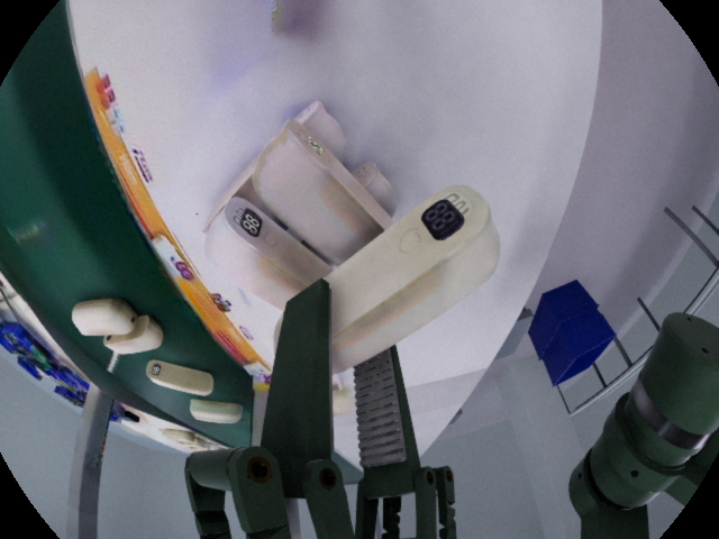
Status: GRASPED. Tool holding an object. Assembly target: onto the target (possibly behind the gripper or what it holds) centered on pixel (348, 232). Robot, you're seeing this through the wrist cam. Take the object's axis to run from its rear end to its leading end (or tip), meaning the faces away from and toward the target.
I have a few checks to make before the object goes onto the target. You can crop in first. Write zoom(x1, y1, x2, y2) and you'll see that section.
zoom(180, 120, 520, 460)
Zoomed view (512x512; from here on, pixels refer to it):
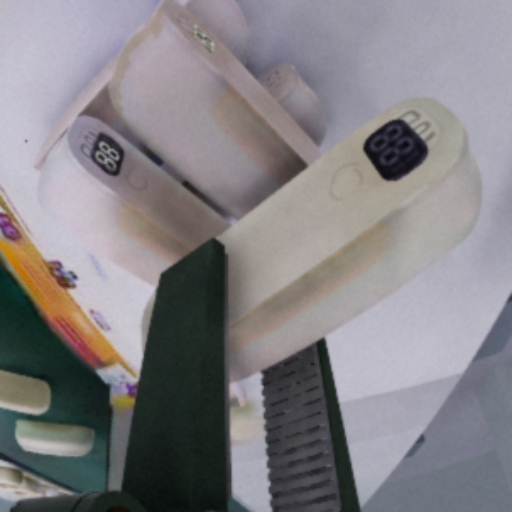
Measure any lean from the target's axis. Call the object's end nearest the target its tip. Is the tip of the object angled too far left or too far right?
Too far left
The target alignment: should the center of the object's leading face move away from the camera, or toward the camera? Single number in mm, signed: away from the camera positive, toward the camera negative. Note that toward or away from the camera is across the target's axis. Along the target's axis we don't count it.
-11.2
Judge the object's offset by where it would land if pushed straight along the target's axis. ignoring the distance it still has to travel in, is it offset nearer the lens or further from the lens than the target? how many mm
further from the lens, 11.2 mm
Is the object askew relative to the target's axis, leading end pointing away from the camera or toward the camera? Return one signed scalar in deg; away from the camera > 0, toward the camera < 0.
1.4
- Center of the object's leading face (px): [291, 224]
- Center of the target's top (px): [254, 169]
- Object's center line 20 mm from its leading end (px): [308, 270]
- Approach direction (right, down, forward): [-0.13, -0.68, 0.72]
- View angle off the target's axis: 36.2°
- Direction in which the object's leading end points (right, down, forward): [-0.19, -0.65, 0.74]
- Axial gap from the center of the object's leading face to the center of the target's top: 17.0 mm
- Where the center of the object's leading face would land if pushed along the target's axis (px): [283, 190]
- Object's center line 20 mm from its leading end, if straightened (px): [303, 272]
